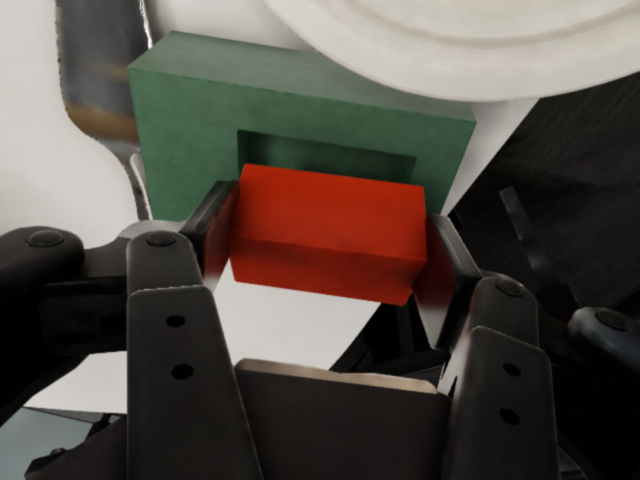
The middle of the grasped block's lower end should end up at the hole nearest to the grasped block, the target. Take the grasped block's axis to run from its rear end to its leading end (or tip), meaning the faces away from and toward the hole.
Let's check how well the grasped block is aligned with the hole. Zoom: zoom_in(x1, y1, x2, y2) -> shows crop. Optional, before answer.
zoom_in(100, 10, 480, 390)
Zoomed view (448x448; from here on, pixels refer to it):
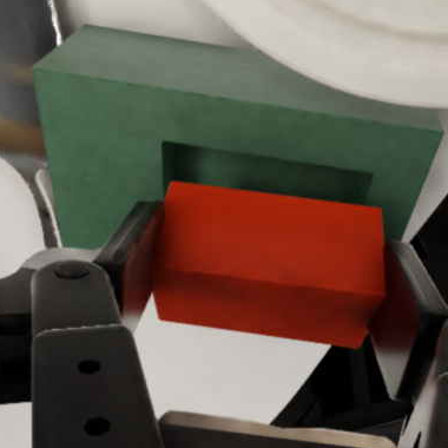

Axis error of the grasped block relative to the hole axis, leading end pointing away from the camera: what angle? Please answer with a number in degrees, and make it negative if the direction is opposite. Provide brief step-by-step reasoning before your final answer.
If it were straight, the grasped block would be seen about 36° from end-on
It's seen about 49° from end-on
Its rear end leans 49 - 36 = 13° away from the camera, so its leading end points towards the camera
Answer: -13

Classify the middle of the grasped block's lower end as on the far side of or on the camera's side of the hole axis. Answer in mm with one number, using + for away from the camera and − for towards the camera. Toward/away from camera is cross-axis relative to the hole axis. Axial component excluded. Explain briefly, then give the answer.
Leading end at (271, 226), hole at (261, 204)
Gap along the axis ≈ 9.5 mm
Pushed straight in, it lands at (273, 208)
Its miss has a component of 2.2 px away from the camera
Scale that way ≈ 2.74 px/mm
Offset = 2.2 / 2.74 = 0.8 mm
Answer: +0.8

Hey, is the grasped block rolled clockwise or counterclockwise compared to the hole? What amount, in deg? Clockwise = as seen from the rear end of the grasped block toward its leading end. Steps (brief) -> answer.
Across its leading end, its midline runs from (174, 213) to (368, 239)
Matched to the hole, that would run from (173, 212) to (367, 240)
So it's rolled about 1° counterclockwise
Answer: counterclockwise, 1 degree

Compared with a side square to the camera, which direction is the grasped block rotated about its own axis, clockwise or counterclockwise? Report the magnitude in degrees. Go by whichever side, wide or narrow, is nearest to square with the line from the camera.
clockwise, 1 degree

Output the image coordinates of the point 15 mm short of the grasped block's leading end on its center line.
(266, 267)

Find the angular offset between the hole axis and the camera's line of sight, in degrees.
34 degrees

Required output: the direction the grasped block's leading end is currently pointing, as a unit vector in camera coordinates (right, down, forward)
[0.10, -0.81, 0.58]

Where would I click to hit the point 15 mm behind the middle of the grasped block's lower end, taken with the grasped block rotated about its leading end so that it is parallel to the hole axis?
(267, 259)

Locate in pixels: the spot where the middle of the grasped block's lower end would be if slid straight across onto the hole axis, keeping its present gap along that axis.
(258, 222)

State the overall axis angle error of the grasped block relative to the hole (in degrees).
13 degrees
